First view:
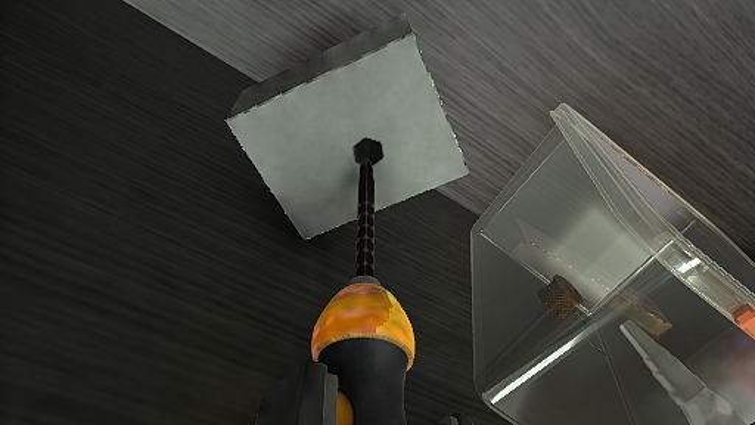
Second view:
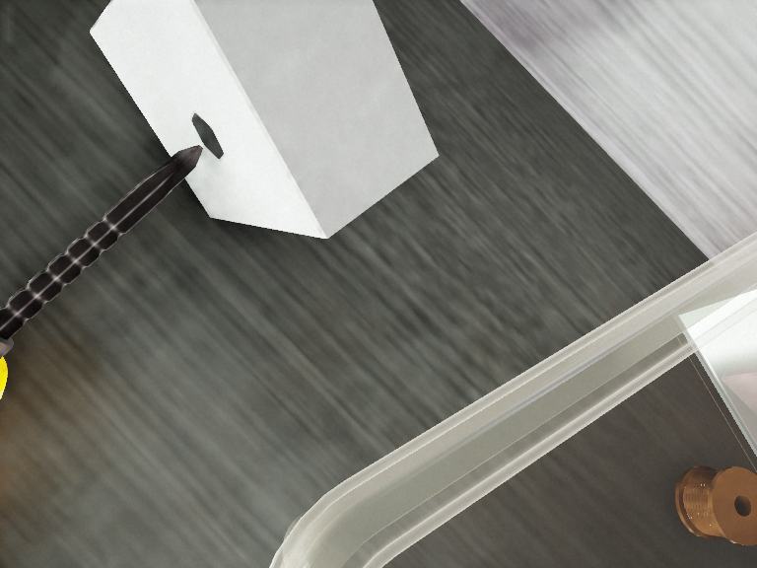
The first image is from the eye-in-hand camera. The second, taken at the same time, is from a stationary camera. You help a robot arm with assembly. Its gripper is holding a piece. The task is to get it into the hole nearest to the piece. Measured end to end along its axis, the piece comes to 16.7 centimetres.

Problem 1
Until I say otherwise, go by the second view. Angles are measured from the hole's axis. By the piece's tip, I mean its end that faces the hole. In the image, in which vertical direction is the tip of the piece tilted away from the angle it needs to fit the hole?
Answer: Up
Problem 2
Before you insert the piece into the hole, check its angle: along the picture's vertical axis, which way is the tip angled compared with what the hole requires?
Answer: Up
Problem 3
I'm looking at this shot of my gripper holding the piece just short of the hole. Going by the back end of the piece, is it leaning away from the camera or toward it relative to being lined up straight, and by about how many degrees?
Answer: Away from the camera, 8°
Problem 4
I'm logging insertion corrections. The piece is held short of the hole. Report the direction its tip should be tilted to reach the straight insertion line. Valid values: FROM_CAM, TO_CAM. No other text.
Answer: FROM_CAM
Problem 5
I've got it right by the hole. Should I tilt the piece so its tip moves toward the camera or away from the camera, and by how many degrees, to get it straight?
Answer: Tip away from the camera, 8°
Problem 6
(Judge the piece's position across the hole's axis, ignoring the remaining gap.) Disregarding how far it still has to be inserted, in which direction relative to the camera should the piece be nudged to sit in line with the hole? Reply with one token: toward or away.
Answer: toward
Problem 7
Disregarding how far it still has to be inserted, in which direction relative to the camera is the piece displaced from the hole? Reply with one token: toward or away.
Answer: away
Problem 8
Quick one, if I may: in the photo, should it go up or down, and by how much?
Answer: Up, 1.1 mm
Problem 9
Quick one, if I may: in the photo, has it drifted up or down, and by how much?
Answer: Down, 1.1 mm
